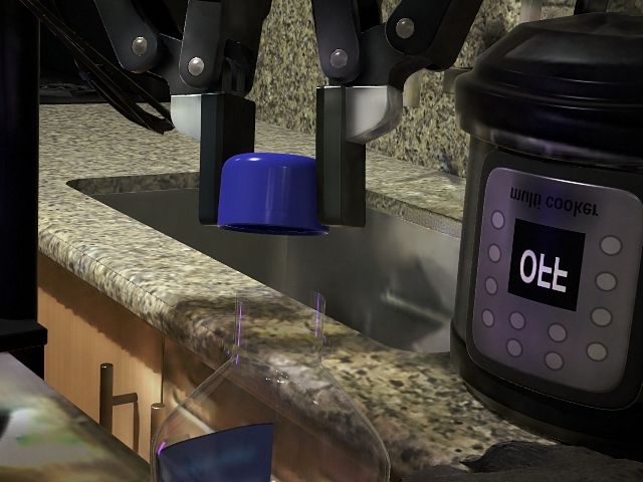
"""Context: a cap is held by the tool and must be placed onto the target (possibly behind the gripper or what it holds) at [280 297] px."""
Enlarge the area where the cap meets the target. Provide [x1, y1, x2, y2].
[130, 100, 360, 330]
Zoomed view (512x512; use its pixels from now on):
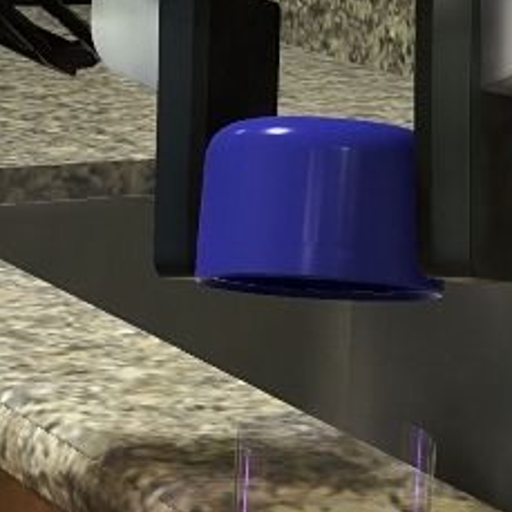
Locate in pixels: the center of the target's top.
(336, 438)
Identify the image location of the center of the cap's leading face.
(320, 289)
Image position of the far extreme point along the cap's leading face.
(320, 299)
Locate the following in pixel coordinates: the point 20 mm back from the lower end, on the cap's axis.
(329, 131)
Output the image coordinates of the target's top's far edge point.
(337, 409)
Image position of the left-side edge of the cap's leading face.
(195, 282)
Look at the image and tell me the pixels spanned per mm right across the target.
7.9
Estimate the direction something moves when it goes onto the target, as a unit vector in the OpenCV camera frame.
[-0.07, 0.97, 0.24]
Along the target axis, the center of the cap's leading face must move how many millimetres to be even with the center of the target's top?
19.2 mm
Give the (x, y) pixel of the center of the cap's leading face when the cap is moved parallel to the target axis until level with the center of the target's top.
(311, 436)
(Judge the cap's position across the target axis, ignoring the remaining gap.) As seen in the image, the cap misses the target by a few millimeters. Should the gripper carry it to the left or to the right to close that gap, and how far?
To the right, 3.1 mm
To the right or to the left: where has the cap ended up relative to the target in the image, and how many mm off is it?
To the left, 3.1 mm
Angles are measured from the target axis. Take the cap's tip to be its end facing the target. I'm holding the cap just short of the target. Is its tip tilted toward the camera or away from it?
Toward the camera.
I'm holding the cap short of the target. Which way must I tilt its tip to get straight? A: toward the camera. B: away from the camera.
B
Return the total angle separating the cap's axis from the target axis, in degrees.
18°
